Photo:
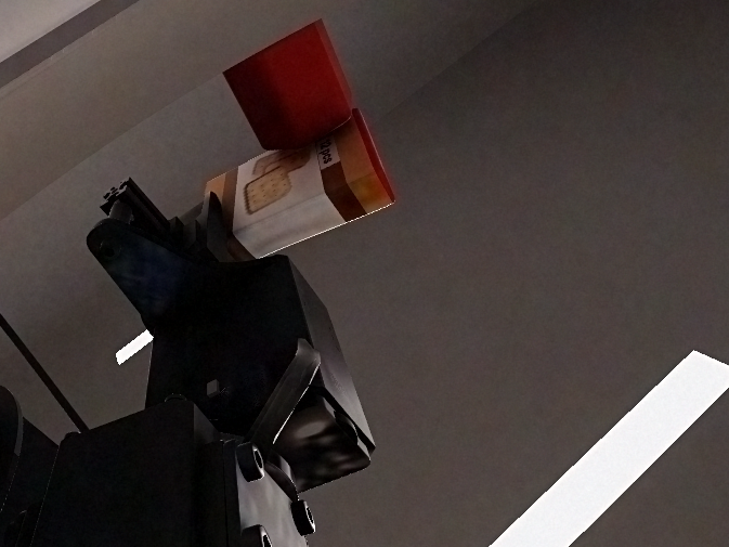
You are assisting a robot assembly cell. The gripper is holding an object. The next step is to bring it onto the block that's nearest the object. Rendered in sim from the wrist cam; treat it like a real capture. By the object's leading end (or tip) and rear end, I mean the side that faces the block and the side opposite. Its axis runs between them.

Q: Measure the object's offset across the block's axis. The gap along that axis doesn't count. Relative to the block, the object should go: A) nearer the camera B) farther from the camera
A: B
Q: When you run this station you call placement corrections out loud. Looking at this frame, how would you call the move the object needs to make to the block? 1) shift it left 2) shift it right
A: 2
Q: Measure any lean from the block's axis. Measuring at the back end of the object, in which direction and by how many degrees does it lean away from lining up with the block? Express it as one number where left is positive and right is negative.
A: -5°
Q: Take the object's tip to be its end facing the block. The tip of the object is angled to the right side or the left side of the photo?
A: It is angled to the left side.
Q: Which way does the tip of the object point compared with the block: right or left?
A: Left
